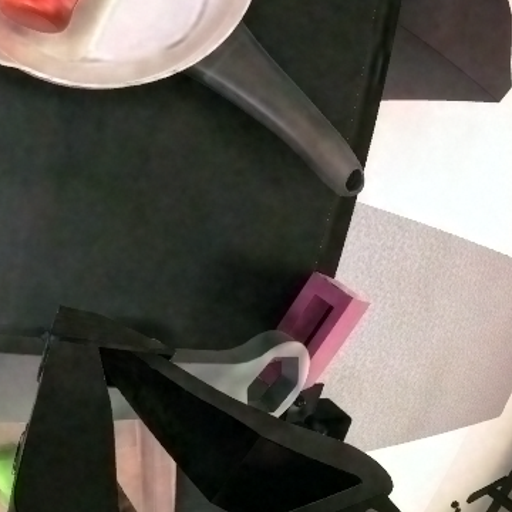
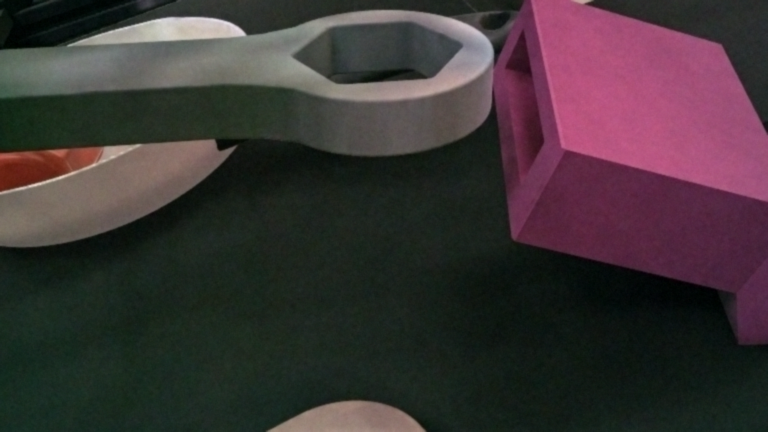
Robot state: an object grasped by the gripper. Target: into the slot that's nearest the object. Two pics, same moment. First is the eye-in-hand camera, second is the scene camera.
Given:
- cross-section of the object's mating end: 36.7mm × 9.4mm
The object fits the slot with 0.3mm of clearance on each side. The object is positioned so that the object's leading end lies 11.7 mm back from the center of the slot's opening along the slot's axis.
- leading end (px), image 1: [295, 378]
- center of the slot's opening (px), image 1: [300, 336]
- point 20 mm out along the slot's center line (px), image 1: [283, 337]
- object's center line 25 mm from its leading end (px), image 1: [253, 380]
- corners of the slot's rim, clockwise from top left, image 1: [315, 293], [334, 307], [284, 378], [267, 364]
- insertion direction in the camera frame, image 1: [0.46, 0.08, 0.88]
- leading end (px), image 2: [490, 69]
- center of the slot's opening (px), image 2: [522, 101]
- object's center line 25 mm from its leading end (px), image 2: [338, 78]
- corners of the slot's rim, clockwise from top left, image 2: [523, 27], [544, 141], [520, 185], [504, 68]
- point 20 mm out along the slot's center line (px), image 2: [420, 74]
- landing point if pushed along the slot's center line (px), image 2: [556, 87]
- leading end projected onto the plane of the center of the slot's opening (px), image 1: [305, 375]
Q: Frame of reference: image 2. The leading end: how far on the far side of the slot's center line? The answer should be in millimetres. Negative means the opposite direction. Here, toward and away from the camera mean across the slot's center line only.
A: -16.3
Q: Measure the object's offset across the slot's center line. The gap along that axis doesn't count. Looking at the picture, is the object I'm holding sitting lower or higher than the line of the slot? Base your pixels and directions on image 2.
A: higher
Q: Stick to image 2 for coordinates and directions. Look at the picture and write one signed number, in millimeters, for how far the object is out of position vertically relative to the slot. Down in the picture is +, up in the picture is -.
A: -3.8 mm
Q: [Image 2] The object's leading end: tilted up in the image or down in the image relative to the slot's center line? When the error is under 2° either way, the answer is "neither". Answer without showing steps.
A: up
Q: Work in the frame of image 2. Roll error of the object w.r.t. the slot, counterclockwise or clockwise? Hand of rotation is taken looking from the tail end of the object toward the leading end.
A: counterclockwise
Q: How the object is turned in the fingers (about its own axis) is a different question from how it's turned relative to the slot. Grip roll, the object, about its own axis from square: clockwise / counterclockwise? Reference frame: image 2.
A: counterclockwise
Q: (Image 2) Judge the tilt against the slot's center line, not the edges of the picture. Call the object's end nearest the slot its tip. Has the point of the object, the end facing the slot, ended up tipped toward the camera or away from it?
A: Toward the camera
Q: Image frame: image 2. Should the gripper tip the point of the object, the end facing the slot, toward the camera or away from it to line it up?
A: Away from it
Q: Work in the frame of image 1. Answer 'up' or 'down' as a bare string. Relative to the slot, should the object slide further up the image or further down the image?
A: up
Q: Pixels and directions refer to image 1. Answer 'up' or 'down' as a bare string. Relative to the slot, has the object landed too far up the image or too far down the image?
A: down
